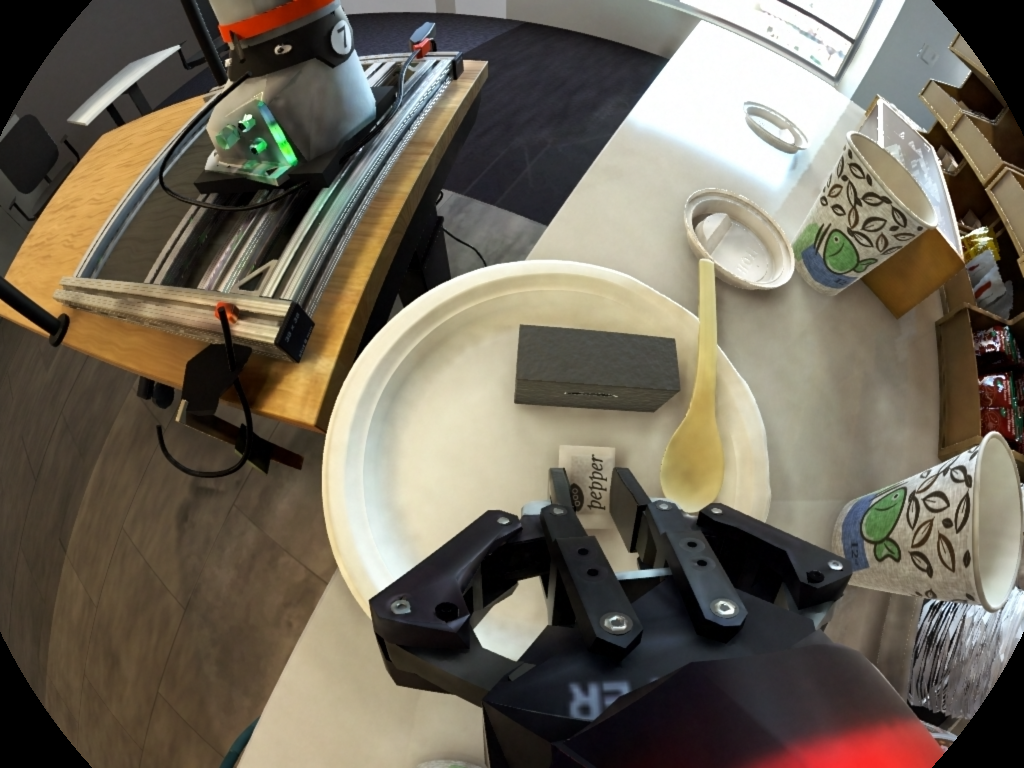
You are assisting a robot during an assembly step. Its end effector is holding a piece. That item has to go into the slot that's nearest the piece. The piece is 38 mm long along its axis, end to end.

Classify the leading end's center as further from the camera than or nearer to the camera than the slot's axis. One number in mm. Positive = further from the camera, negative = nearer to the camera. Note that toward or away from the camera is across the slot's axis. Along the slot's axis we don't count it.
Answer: 6.4
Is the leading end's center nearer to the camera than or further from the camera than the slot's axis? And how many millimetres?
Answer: further, 6.4 mm
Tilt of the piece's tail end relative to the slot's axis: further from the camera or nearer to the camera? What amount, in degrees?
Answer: further, 3°
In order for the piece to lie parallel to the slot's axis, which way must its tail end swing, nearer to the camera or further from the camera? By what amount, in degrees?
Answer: nearer, 3°
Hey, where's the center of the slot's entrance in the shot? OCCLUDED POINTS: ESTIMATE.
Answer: (587, 393)
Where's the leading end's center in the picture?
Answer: (587, 446)
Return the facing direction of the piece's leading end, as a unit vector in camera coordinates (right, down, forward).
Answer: [0.07, -0.95, 0.30]
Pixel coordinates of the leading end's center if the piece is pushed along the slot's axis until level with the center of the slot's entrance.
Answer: (588, 398)
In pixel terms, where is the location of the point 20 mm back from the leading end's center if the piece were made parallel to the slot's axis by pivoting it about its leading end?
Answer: (586, 489)
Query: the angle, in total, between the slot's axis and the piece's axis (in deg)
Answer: 3°
